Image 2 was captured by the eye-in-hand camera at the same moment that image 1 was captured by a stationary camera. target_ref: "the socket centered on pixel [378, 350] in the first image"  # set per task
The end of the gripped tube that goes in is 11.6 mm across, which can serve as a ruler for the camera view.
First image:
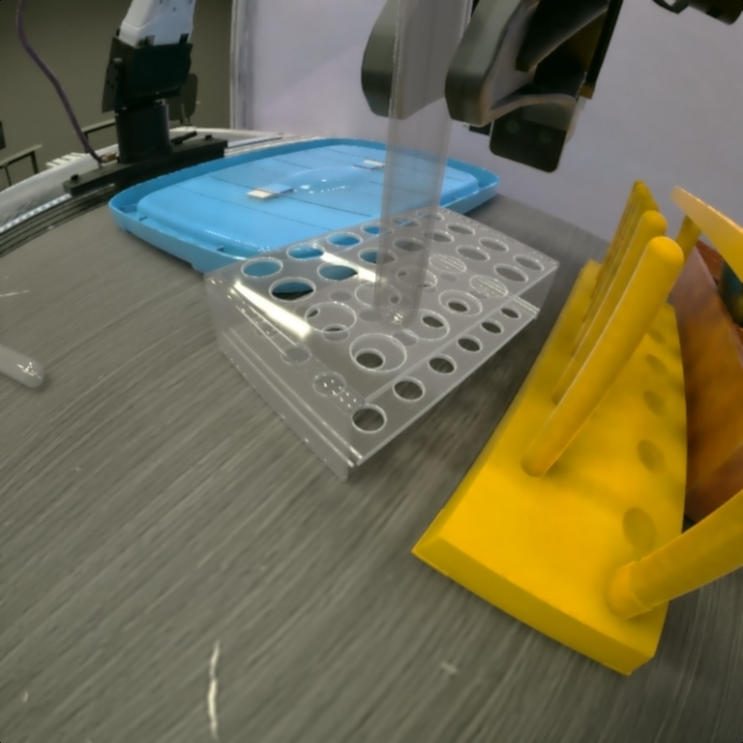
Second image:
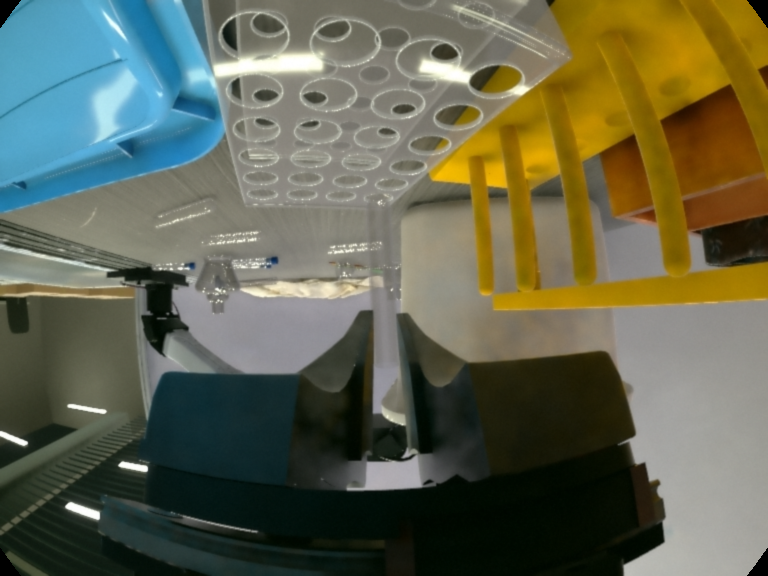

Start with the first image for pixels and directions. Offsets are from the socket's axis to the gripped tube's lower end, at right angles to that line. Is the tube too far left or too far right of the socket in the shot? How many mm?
Right, 3 mm
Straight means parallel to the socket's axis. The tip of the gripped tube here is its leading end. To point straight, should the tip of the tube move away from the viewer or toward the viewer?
toward
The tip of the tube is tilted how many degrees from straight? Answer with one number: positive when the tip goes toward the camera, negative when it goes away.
-6°
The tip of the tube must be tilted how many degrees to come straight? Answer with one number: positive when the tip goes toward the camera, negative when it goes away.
+6°
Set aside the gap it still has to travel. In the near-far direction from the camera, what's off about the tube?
It's too far from the camera.
